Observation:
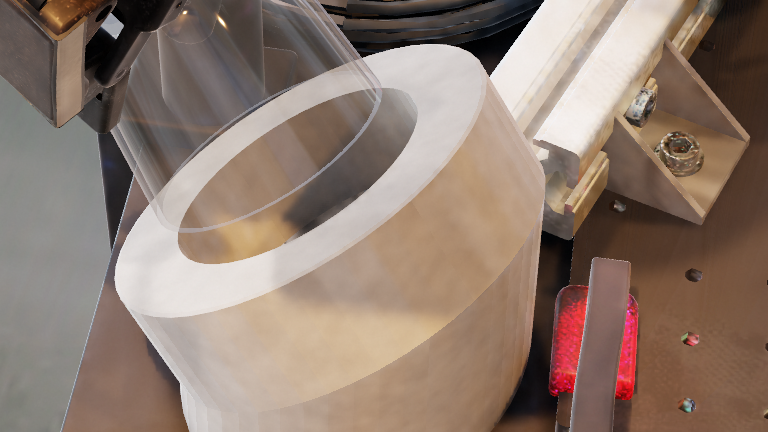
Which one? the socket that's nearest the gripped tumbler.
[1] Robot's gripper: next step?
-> Move the gripped tumbler 3.0 mm to the right and 18.2 mm nearer to the camera. Then guide it straight in.
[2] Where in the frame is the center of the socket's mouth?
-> (296, 173)
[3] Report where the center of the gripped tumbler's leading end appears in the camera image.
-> (268, 149)
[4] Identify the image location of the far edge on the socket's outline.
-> (268, 131)
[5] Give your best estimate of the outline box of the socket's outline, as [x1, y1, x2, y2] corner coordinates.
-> [177, 88, 416, 264]
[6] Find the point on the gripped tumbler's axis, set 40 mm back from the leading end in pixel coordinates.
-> (198, 41)
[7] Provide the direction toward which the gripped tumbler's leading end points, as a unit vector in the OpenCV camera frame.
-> [0.49, 0.77, 0.40]
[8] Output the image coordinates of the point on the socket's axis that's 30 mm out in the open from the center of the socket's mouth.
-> (242, 91)
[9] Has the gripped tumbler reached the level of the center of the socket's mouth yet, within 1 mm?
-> No
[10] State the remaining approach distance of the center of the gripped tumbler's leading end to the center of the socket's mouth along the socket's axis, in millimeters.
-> 3.7 mm
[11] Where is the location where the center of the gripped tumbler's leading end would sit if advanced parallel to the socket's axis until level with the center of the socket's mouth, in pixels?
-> (274, 159)
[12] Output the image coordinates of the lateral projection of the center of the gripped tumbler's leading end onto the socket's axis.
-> (289, 163)
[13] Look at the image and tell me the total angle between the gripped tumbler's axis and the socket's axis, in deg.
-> 1°
